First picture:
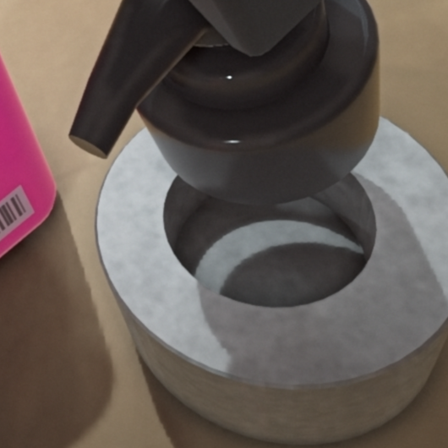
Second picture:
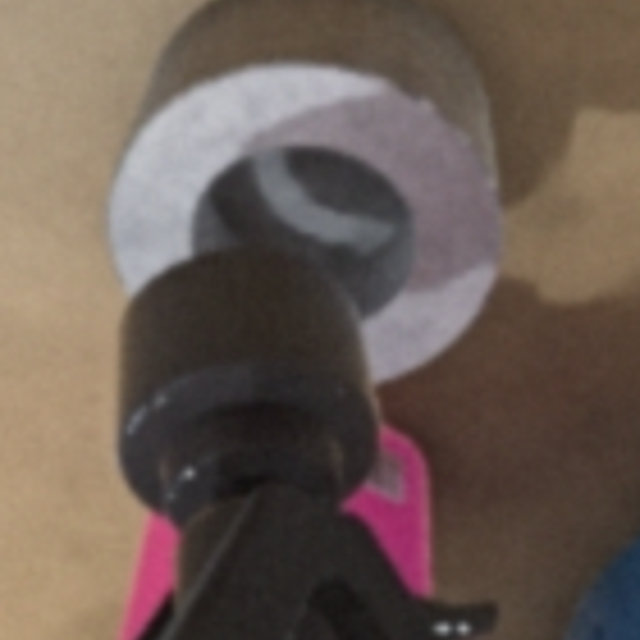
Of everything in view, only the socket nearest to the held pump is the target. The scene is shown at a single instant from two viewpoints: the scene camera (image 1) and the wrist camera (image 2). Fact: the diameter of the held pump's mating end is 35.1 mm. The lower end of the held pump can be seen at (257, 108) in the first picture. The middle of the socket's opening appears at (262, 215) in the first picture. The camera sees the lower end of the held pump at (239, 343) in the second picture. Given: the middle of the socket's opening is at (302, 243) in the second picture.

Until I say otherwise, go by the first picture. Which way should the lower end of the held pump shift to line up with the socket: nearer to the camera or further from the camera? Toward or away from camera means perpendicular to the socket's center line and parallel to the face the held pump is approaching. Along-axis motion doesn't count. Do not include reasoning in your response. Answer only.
nearer
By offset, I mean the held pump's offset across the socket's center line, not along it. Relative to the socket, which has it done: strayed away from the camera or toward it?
away
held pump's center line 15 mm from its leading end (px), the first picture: (244, 64)
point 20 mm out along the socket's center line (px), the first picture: (260, 158)
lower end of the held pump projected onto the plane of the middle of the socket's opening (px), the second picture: (255, 248)
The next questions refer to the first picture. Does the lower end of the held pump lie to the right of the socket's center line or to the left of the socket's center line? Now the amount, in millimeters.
left, 0.1 mm
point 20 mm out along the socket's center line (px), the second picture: (293, 321)
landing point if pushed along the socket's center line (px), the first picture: (260, 181)
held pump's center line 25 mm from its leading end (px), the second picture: (252, 475)
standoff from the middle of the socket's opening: 24.0 mm
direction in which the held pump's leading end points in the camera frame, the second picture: [-0.11, -0.59, 0.80]
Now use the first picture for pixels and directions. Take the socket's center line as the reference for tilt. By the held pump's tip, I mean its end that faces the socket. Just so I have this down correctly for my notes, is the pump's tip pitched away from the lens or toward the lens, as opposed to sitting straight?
Away
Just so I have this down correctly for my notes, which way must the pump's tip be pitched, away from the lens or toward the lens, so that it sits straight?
Toward
